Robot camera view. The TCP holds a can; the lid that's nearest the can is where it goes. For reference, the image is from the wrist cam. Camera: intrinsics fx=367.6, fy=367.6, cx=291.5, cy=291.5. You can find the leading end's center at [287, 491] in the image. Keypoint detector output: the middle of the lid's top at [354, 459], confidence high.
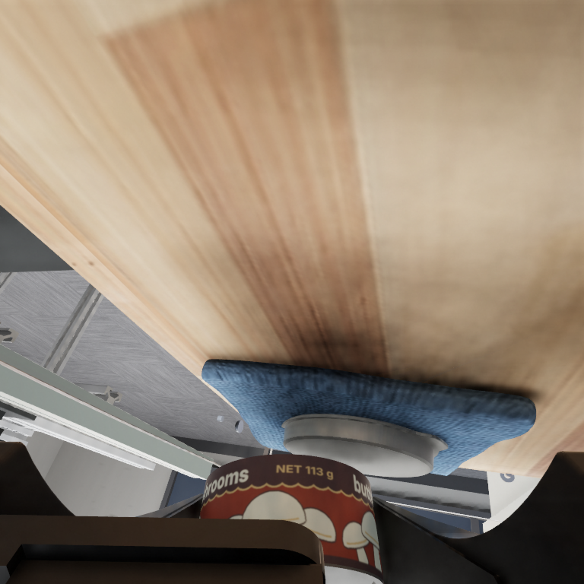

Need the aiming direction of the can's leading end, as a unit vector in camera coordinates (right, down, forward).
[0.01, -0.66, 0.75]
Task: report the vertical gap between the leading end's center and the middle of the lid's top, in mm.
17.0 mm
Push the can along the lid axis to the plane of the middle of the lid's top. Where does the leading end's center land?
[295, 446]
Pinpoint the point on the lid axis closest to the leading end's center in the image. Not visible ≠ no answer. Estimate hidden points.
[351, 505]
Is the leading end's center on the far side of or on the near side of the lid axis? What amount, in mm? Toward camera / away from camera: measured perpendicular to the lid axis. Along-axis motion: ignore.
Near side, 4.7 mm
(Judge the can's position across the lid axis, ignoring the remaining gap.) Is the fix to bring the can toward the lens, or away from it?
Away from the lens, 4.7 mm.
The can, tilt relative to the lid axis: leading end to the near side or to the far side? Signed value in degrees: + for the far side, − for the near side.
13.9
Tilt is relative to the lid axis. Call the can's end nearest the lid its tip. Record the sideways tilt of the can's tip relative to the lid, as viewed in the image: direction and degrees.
Left, 10.1°
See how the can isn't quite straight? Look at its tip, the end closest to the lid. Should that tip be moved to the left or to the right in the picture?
Right
